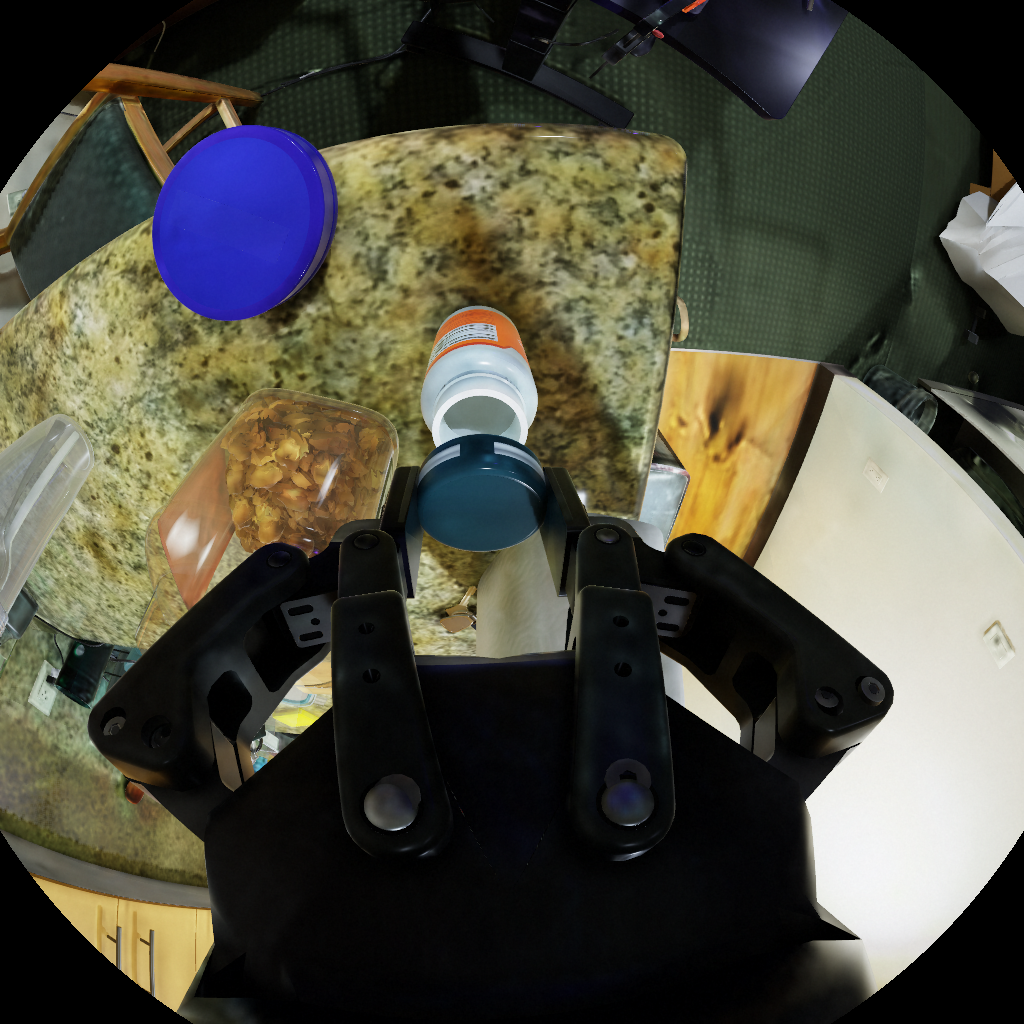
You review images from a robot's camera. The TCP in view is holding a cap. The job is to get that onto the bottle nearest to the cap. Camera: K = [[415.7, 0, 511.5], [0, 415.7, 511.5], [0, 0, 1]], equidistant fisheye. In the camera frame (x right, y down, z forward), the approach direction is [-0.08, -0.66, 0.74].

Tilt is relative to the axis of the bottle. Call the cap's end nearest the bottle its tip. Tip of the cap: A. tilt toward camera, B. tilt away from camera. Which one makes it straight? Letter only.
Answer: B
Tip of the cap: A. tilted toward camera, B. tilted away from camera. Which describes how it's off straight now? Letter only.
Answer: A
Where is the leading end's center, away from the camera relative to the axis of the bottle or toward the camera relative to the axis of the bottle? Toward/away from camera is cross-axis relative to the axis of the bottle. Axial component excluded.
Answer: toward
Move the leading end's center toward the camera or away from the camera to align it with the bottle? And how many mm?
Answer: away, 2.6 mm
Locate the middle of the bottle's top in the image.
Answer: (480, 432)
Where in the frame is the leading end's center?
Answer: (481, 481)
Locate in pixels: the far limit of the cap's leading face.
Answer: (482, 519)
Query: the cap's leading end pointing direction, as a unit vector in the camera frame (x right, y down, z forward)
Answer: [-0.07, -0.78, 0.63]
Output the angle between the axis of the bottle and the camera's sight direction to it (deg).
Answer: 31°
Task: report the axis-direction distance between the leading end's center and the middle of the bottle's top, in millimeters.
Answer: 33.9 mm
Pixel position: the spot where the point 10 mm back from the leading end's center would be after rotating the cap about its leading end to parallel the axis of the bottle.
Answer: (481, 502)
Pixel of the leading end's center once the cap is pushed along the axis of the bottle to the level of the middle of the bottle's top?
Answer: (479, 426)
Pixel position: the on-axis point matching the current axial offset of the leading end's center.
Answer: (482, 487)
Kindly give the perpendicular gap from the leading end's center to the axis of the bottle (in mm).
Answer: 2.6 mm
